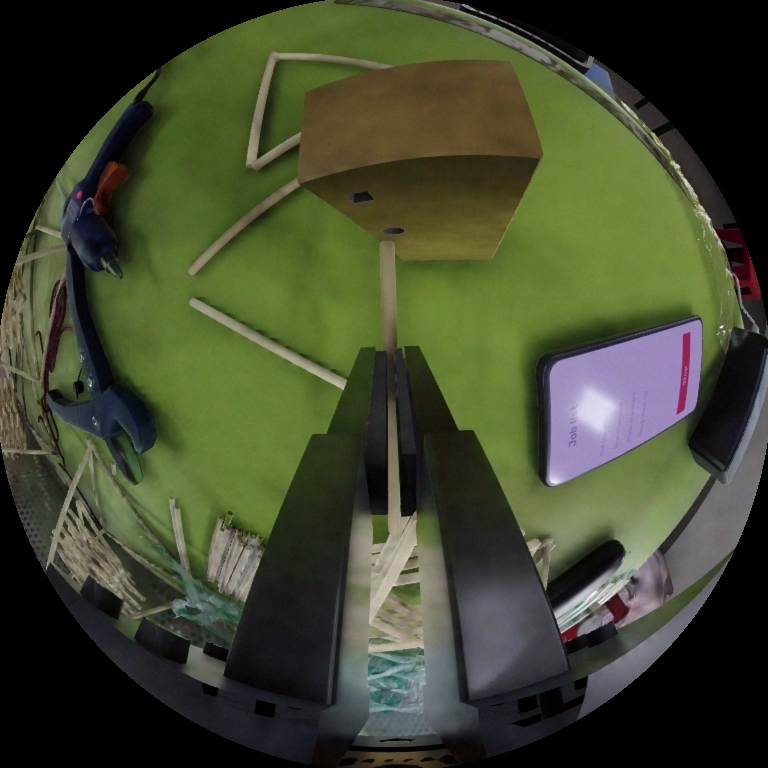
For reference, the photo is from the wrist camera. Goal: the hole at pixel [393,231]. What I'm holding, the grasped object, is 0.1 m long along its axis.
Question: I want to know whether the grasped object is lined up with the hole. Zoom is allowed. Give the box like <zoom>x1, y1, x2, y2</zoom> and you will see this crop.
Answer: <zoom>300, 190, 480, 370</zoom>
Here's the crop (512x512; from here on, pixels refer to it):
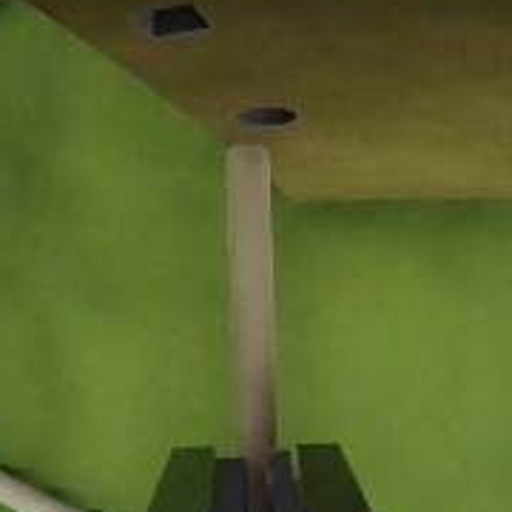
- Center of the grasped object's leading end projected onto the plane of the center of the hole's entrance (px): (246, 145)
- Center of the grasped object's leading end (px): (247, 147)
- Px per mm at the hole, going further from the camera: 3.3
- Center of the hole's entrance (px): (264, 117)

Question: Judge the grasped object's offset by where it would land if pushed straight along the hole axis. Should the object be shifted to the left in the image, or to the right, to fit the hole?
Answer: It should be shifted to the right.

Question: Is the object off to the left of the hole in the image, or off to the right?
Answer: It's off to the left.
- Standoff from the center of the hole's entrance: 0.2 mm
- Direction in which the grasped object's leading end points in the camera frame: [-0.03, -0.97, -0.23]

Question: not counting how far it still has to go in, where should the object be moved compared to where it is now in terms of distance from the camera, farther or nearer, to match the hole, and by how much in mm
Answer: nearer, 9.5 mm
